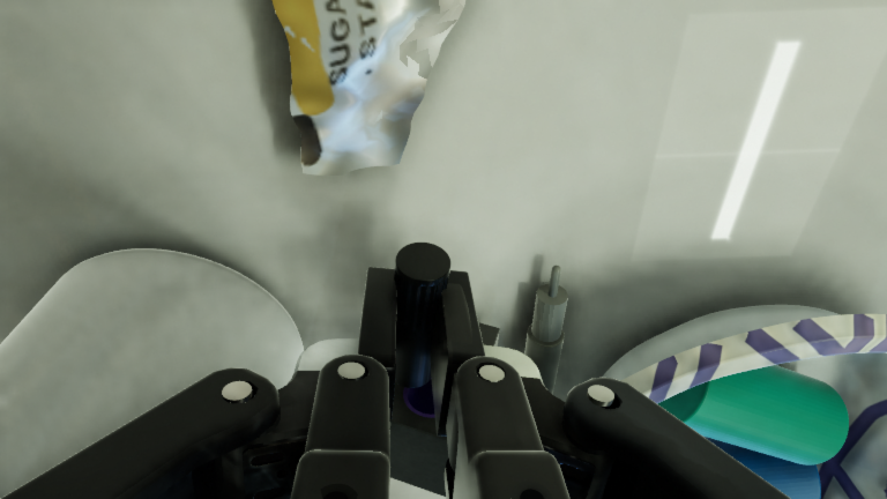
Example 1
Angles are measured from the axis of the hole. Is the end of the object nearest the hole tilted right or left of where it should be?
left

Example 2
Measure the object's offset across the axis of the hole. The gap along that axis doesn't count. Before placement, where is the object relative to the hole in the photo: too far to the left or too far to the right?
It's too far to the left.

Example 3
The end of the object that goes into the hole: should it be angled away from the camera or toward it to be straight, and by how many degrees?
Toward the camera, 3.9°

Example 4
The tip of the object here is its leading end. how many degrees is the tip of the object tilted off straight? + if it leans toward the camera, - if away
-3.9°

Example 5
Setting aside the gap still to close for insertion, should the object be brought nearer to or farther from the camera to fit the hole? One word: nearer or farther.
nearer

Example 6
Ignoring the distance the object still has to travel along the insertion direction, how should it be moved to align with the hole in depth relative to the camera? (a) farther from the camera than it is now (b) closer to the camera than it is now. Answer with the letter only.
b

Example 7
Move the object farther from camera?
No
